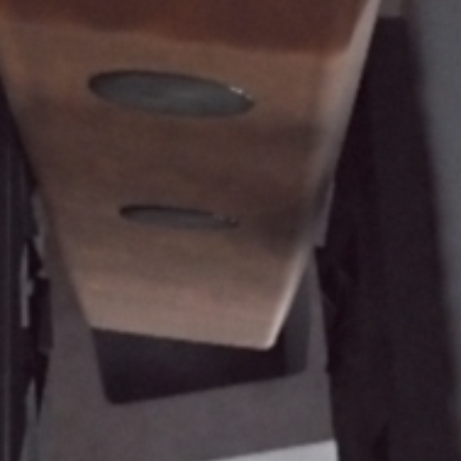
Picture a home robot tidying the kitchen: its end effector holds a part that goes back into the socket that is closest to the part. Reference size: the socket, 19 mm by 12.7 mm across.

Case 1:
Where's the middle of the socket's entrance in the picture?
[202, 316]

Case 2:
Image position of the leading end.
[194, 280]

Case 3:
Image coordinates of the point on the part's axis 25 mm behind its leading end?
[195, 230]

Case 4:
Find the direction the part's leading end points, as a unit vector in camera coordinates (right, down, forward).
[-0.02, 0.12, 0.99]

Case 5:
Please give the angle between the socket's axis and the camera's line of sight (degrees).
13

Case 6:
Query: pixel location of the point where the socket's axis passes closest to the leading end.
[214, 274]

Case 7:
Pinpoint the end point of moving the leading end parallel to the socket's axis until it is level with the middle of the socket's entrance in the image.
[184, 321]

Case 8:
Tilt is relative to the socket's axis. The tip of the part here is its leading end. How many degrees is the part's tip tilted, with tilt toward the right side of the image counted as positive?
3°

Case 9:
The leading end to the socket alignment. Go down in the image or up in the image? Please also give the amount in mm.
0 mm

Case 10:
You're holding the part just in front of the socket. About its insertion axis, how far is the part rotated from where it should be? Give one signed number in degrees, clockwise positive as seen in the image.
+17°

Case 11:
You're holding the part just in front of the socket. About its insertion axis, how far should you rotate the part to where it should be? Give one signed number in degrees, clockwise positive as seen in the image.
-17°

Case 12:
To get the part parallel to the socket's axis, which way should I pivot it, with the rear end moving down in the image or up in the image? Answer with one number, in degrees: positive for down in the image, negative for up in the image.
-6

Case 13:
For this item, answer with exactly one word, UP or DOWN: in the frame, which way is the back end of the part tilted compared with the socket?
DOWN

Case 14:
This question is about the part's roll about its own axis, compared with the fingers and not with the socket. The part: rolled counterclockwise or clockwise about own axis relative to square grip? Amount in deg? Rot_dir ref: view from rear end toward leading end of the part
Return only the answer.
9° clockwise

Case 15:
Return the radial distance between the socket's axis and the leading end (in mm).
2
